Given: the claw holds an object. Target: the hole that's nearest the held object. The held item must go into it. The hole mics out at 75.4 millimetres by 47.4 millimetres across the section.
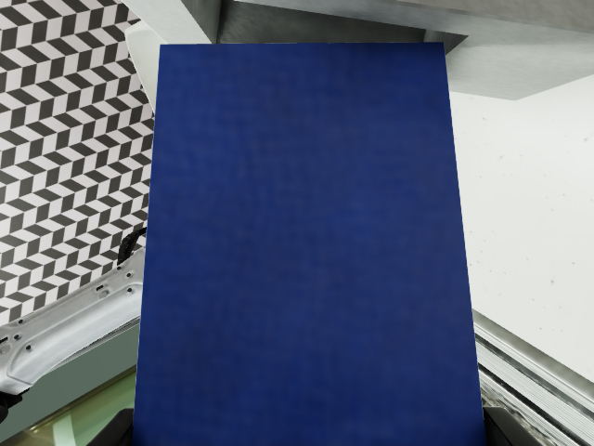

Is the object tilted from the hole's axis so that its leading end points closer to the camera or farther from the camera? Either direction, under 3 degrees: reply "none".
Farther
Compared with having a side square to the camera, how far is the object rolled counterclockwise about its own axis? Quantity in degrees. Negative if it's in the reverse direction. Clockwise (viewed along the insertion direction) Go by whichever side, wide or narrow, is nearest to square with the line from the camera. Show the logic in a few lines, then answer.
Across its leading end, its midline runs from (183, 91) to (417, 89)
Square to the camera, that would run from (184, 92) to (418, 87)
So it's rolled about 1° clockwise
So: -1
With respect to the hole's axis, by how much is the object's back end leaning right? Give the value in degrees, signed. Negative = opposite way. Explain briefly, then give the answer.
Leading end at (300, 90)
50 mm back along its center line: (303, 247)
If it were straight, that would be at (278, 244)
The difference has a component of 24.0 px right
At about 3.22 px/mm, that's 24.0 / 3.22 = 7.5 mm
Its back end leans asin(7.5 / 50) = 9° that way, so its leading end points left
So: 9
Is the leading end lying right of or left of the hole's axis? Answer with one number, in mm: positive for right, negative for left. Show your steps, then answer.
Leading end at (300, 90), hole at (318, 43)
Gap along the axis ≈ 14.8 mm
Pushed straight in, it lands at (308, 41)
Its miss has a component of 10.6 px left
Scale that way ≈ 3.21 px/mm
Offset = 10.6 / 3.21 = 3.3 mm
So: -3.3
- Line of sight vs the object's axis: 59 degrees
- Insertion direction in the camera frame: [0.15, -0.98, -0.13]
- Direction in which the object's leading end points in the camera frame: [-0.01, -0.98, 0.22]
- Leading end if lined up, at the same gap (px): (311, 91)
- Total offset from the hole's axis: 3.3 mm
